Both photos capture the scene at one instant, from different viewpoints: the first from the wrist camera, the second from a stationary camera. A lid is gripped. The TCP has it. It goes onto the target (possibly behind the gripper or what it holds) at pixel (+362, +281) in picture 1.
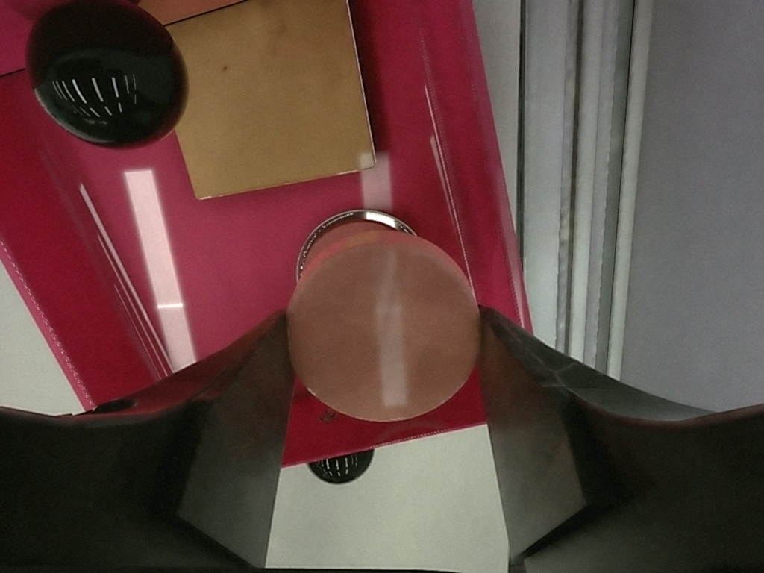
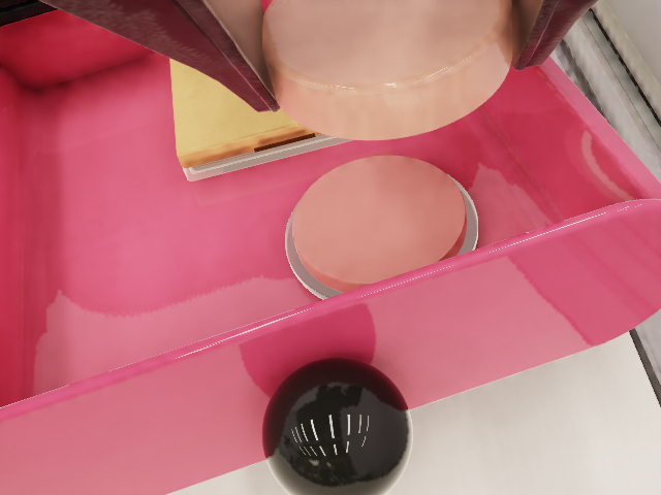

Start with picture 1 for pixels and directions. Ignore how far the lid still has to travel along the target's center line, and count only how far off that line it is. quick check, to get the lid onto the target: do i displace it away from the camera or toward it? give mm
away from the camera, 4.9 mm
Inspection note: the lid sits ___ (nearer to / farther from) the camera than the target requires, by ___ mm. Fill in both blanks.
Nearer to, 4.9 mm
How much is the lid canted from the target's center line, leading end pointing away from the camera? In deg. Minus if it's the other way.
0
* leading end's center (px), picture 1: [383, 319]
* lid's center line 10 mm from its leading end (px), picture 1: [383, 334]
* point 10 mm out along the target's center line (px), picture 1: [361, 290]
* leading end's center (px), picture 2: [388, 59]
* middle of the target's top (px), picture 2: [377, 213]
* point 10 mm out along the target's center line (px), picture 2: [372, 188]
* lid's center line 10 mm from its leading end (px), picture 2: [383, 21]
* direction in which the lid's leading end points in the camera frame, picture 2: [0.17, 0.64, 0.75]
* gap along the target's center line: 47.0 mm
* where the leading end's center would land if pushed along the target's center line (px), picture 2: [406, 199]
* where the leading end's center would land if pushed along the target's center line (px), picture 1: [384, 271]
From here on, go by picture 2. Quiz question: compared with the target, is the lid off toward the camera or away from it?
Away from it
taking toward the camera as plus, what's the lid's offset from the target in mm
-3.8 mm
